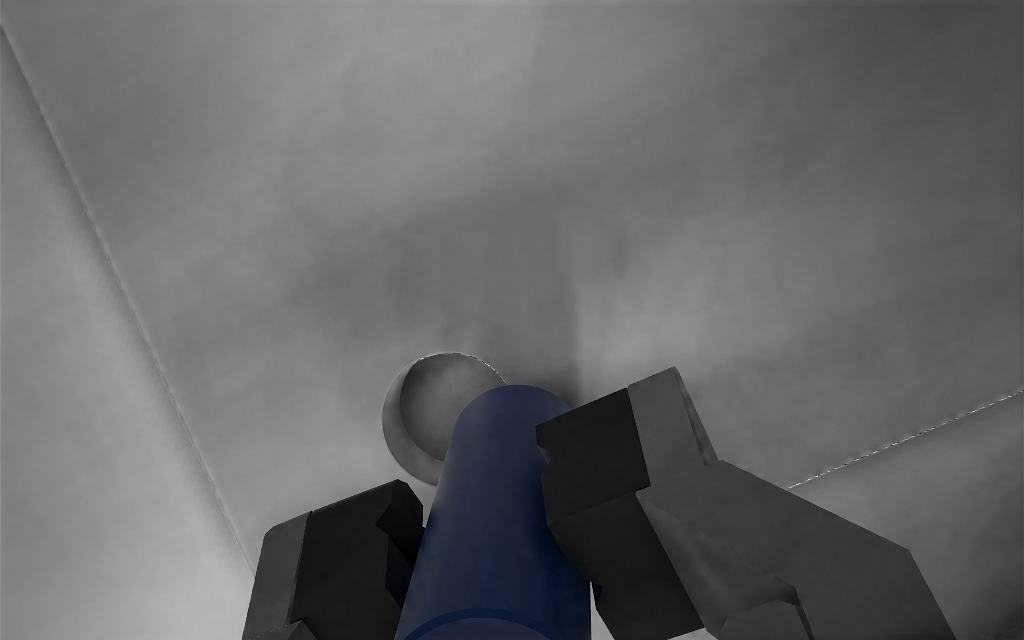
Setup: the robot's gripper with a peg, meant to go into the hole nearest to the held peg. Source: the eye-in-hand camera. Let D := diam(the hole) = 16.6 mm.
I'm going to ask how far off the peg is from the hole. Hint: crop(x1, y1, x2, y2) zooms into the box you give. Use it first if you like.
crop(330, 200, 770, 640)
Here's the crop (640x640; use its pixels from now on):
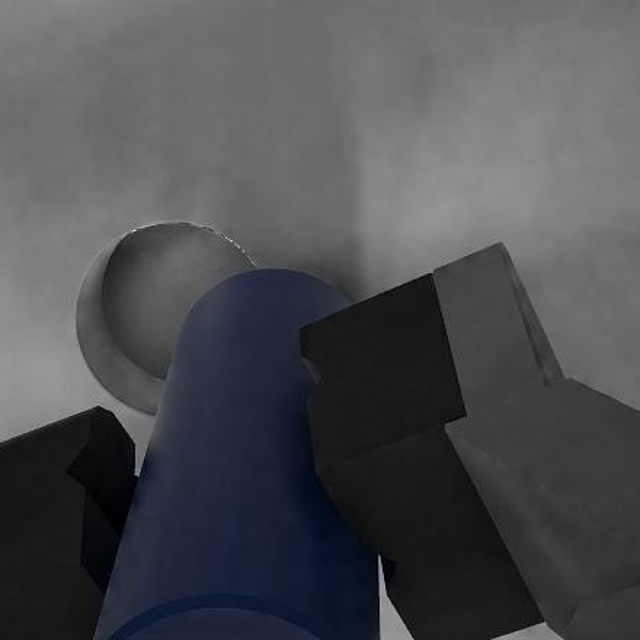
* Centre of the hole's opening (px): (173, 320)
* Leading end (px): (274, 359)
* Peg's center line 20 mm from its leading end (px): (260, 474)
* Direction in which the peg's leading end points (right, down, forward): [0.06, -0.29, 0.95]

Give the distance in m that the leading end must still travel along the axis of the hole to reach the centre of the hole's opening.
Hard to tell from nearly end-on: about 0.0000 to 0.0140 m. A side view would settle it.
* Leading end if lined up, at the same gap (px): (166, 331)
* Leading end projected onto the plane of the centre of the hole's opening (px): (277, 346)

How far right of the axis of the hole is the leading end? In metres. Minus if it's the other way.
+0.0089

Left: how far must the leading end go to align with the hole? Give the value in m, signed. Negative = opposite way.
+0.0089

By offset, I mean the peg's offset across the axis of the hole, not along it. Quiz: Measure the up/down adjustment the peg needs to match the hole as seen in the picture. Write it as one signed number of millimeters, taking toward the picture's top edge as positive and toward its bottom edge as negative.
+2.2 mm

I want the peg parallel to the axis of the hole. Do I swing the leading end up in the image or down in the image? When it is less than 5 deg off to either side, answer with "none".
Down

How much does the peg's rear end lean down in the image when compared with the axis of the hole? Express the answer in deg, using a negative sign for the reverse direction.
+13
